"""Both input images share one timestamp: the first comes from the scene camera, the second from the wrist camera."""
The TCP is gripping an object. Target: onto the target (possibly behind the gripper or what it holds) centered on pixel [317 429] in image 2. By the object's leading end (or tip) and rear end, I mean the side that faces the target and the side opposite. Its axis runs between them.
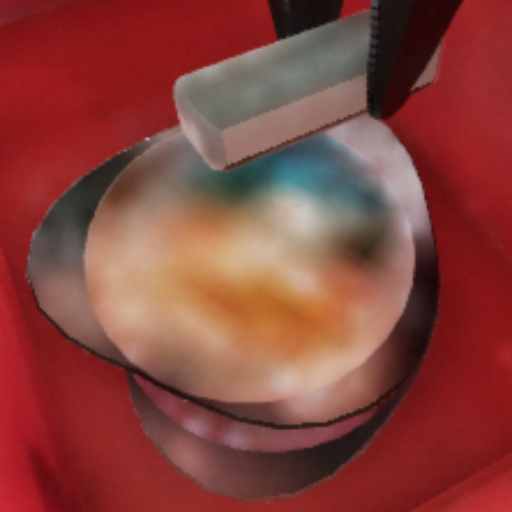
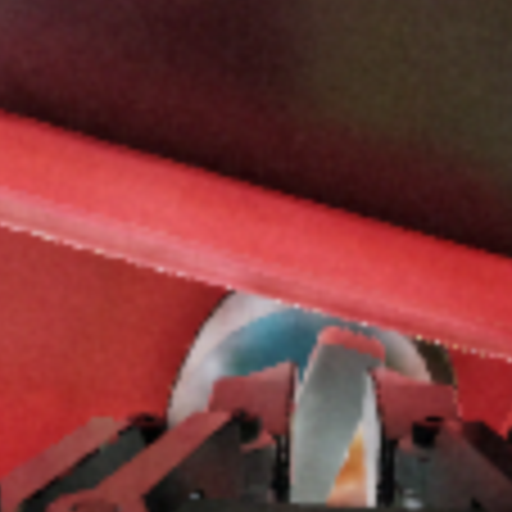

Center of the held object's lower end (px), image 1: [311, 112]
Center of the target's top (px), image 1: [254, 236]
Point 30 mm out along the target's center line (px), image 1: [250, 87]
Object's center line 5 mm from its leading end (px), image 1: [310, 79]
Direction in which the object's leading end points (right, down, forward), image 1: [0.11, 0.60, 0.79]
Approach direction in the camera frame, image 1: [0.01, 0.42, 0.91]
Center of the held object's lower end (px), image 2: [324, 410]
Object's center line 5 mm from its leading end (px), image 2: [323, 421]
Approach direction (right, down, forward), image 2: [-0.13, -0.29, 0.95]
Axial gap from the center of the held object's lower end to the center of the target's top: 14.9 mm
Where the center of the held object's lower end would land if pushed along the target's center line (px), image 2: [310, 372]
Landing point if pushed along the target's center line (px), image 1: [303, 178]
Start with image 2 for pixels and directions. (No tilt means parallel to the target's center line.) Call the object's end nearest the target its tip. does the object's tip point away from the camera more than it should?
yes
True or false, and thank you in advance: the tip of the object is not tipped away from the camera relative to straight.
False
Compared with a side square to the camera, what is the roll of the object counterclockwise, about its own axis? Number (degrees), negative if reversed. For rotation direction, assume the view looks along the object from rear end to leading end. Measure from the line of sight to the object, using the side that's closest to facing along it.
-17
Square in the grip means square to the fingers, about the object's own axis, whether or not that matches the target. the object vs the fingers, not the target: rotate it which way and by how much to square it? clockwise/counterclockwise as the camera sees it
counterclockwise, 18°
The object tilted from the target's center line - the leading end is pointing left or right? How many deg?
Right, 10 degrees
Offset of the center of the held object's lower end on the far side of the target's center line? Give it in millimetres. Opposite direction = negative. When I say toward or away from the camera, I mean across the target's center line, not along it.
-14.0
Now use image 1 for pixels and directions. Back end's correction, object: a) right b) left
a
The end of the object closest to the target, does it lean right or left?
It leans right.
